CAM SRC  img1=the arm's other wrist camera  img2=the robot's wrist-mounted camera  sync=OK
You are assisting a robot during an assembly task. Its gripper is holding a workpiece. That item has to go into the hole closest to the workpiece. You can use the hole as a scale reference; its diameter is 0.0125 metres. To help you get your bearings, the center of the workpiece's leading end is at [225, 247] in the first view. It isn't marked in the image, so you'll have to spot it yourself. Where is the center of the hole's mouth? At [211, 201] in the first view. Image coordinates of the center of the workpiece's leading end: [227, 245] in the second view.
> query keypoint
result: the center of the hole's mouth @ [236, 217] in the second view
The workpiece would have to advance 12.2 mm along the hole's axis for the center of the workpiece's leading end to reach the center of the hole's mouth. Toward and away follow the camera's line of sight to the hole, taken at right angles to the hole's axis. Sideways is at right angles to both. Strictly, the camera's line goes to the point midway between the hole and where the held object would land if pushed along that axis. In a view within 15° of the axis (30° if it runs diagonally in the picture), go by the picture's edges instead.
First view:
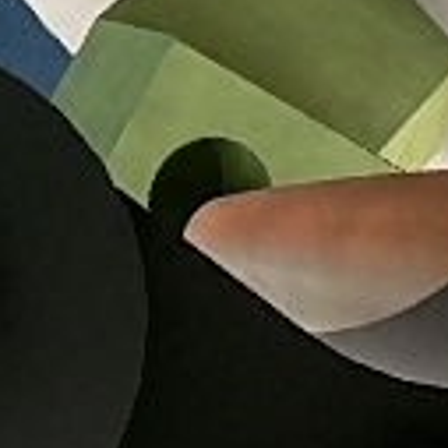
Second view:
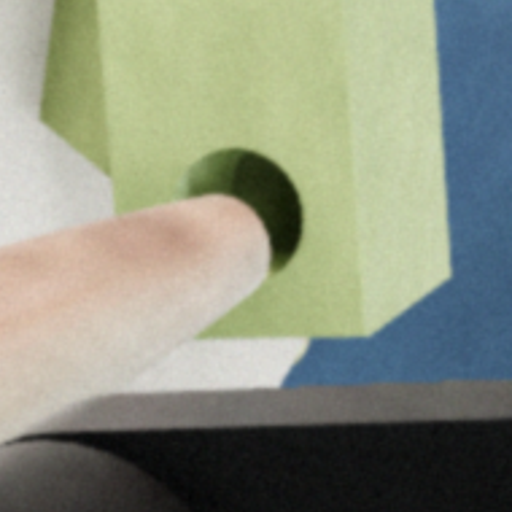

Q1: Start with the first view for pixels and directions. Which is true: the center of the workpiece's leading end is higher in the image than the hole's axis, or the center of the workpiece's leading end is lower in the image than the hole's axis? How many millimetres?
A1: lower, 3.2 mm
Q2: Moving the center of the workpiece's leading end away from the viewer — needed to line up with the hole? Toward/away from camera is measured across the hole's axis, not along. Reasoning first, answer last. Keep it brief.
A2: The first view: leading end at [225, 247], hole at [211, 201]
The second view: leading end at [227, 245], hole at [236, 217]
Let g be the gap along the axis, d the offset away from the first view's camera, and s the offset downward in the first view
s ≈ 3.2 mm
In the first view it looks 2.9 mm out along the axis: 0.31 g + 0.95 d - 0.02 s = 2.9
In the second view it looks 1.7 mm out along the axis: 0.35 g - 0.32 d - 0.88 s = 1.7
Solving: g = 12.1 mm, d = -0.8 mm
Answer: yes
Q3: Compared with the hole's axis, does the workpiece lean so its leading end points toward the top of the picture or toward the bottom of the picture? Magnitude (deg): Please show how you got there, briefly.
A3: Leading end at [225, 247]
30 mm back along its center line: [345, 263]
If it were straight, that would be at [336, 307]
The difference has a component of 43.4 px toward the top of the picture
At about 13.03 px/mm, that's 43.4 / 13.03 = 3.3 mm
Its back end leans asin(3.3 / 30) = 6° that way, so its leading end points toward the bottom of the picture
Answer: down, 6°
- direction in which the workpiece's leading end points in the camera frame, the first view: [-0.33, 0.05, 0.94]
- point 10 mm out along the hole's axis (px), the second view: [200, 234]
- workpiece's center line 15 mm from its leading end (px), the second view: [148, 281]
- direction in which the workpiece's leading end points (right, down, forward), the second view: [0.41, -0.19, 0.89]
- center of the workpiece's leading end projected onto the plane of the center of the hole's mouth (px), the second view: [270, 223]
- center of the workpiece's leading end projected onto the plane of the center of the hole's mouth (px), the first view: [189, 227]
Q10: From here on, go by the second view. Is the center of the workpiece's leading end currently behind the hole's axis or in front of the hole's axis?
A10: in front
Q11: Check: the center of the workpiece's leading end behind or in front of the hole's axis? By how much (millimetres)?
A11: in front, 2.7 mm
